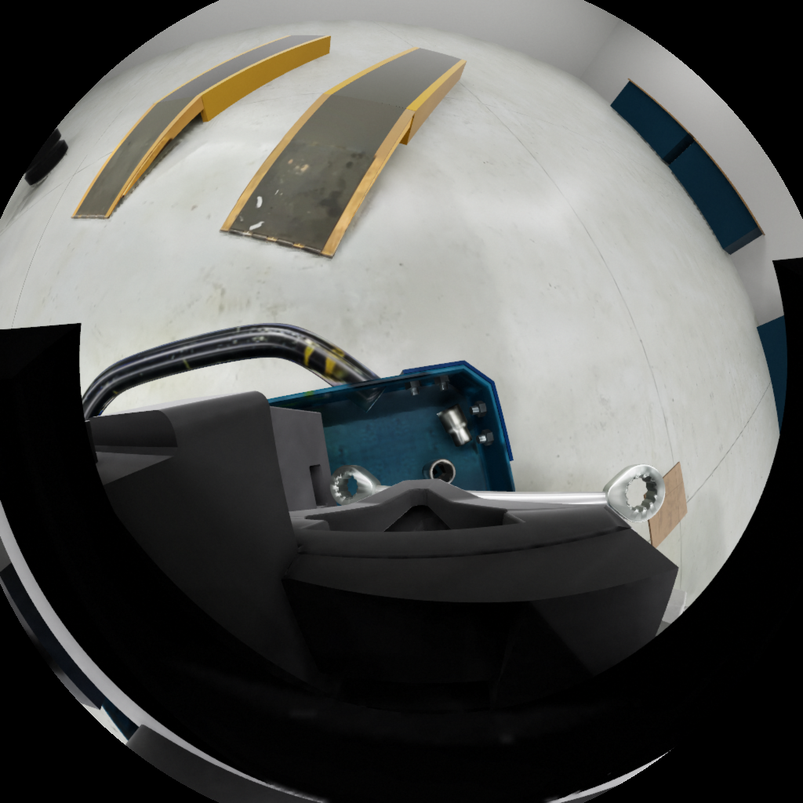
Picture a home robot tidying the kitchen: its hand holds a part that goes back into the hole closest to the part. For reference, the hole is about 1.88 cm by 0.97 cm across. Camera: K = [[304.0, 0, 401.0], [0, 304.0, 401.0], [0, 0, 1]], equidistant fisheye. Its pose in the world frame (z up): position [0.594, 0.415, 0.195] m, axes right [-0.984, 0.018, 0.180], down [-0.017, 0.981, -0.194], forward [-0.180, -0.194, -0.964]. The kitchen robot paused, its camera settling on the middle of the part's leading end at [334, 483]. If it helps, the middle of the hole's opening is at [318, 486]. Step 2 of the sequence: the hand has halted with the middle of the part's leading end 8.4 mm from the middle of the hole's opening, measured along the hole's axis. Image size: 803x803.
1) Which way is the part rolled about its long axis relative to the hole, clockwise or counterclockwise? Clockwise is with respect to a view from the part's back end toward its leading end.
Clockwise
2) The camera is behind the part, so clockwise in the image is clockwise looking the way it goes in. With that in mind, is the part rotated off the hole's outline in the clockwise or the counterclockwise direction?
It's rotated off in the clockwise direction.
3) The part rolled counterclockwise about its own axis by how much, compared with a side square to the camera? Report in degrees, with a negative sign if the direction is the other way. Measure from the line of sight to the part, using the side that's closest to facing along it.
5
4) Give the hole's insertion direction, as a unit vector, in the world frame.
[0.88, 0.15, -0.45]
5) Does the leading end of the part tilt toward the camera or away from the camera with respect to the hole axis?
Away
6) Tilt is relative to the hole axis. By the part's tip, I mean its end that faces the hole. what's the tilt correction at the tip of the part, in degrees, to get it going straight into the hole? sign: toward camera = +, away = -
+7°
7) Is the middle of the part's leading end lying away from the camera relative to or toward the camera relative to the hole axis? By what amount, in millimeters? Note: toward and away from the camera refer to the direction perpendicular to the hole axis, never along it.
Toward, 0.4 mm
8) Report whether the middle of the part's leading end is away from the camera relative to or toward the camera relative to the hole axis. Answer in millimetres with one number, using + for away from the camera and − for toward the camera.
-0.4
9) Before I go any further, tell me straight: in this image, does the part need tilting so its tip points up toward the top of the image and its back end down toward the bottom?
No
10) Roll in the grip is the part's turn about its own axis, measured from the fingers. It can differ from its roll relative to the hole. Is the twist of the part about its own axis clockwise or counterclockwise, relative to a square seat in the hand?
Clockwise
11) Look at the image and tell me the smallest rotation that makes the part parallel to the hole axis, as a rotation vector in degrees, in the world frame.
[6, -7, 10]
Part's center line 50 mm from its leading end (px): [451, 493]
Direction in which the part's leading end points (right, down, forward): [-0.92, 0.04, 0.40]
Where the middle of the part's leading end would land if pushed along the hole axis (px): [318, 485]
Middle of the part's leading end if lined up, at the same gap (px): [335, 484]
